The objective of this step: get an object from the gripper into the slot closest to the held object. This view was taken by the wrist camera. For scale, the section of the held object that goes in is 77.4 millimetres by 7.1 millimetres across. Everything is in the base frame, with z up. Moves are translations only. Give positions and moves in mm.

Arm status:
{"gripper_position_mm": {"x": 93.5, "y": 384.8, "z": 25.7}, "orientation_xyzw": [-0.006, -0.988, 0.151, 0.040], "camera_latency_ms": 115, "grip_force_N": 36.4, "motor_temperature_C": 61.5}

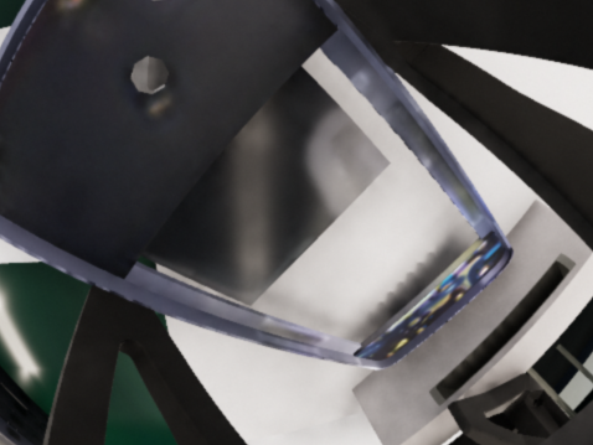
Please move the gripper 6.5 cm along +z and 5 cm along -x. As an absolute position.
{"x": 43.5, "y": 384.8, "z": 90.7}
